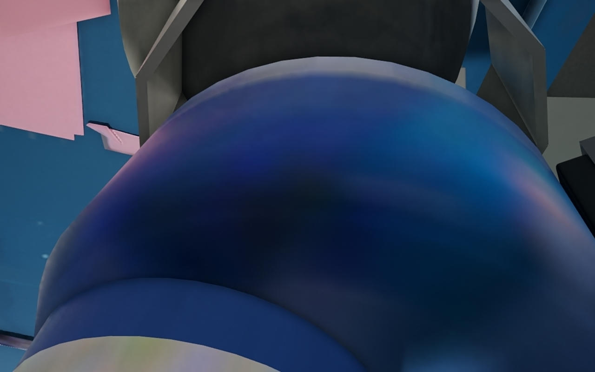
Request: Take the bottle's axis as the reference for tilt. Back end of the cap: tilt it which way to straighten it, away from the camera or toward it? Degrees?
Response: Away from the camera, 8.8°
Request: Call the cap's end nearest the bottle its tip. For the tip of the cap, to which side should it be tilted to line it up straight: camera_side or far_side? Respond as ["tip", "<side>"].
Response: ["tip", "camera_side"]
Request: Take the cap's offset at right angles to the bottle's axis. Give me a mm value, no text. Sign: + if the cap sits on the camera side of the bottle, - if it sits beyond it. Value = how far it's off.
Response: -13.3
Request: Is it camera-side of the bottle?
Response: No.
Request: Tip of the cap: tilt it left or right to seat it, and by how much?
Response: Left by 5.2°
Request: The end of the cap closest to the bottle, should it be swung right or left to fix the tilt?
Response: It should be swung left.
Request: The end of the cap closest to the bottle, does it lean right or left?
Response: It leans right.
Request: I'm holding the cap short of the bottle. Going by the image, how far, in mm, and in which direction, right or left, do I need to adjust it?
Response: 0.7 mm, right
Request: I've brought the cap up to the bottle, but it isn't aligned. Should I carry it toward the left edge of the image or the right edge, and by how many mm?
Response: The right edge, 0.7 mm
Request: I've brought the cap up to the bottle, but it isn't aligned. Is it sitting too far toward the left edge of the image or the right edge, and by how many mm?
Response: The left edge, 0.7 mm
